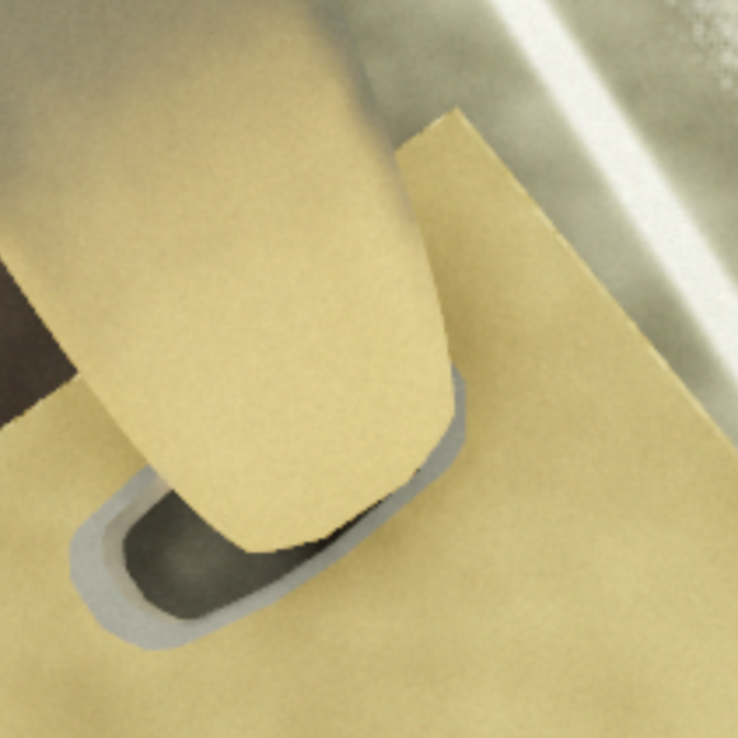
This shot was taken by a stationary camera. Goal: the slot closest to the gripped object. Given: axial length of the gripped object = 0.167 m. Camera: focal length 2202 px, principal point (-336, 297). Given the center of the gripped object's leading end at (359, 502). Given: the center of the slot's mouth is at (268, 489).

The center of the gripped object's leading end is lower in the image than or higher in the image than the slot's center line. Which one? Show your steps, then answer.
Leading end at (359, 502), slot at (268, 489)
Gap along the axis ≈ 5.2 mm
Pushed straight in, it lands at (358, 506)
Its miss has a component of 17.5 px down in the image
Scale that way ≈ 20.02 px/mm
Offset = 17.5 / 20.02 = 0.9 mm
Answer: Lower
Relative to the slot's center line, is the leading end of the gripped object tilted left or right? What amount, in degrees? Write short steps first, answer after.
Leading end at (359, 502)
50 mm back along its center line: (125, 114)
If it were straight, that would be at (369, 430)
The difference has a component of 234.0 px left
At about 38.22 px/mm, that's 234.0 / 38.22 = 6.1 mm
Its rear end leans asin(6.1 / 50) = 7° that way, so its leading end points right
Answer: Right, 7 degrees
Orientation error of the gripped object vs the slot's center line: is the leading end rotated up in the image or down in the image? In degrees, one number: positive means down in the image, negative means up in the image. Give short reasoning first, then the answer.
Leading end at (359, 502)
50 mm back along its center line: (125, 114)
If it were straight, that would be at (369, 430)
The difference has a component of 331.1 px up in the image
At about 36.62 px/mm, that's 331.1 / 36.62 = 9.0 mm
Its rear end leans asin(9.0 / 50) = 10° that way, so its leading end points down in the image
Answer: +10
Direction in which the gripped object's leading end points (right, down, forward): [0.40, 0.30, 0.87]
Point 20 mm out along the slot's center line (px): (252, 469)
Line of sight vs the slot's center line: 3 degrees
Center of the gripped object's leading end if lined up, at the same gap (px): (265, 485)
